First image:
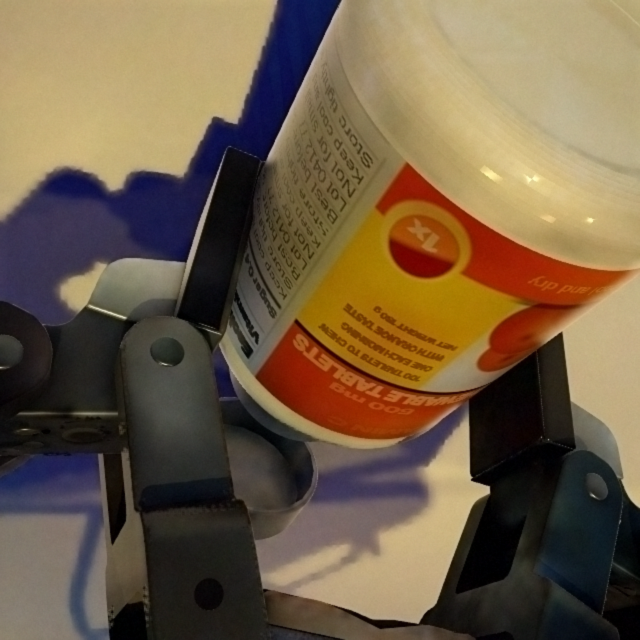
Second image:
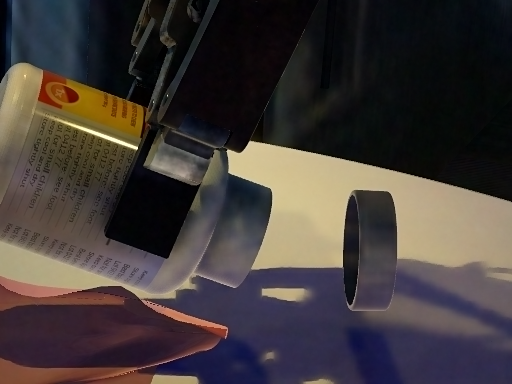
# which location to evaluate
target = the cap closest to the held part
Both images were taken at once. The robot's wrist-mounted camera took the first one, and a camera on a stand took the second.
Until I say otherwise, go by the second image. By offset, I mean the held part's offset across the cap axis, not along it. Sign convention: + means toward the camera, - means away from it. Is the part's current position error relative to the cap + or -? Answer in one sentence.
The error is +.
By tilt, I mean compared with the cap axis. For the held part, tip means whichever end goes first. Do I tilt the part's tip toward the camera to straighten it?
Yes.
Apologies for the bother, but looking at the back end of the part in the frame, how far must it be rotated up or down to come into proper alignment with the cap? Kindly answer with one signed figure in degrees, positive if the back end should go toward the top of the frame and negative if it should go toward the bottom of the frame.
-18°
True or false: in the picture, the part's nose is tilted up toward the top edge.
False
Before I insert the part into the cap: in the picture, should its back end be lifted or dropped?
Dropped
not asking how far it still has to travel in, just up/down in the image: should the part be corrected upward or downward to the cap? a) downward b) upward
a
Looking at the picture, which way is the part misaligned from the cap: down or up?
Up
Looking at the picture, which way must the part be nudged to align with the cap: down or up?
Down
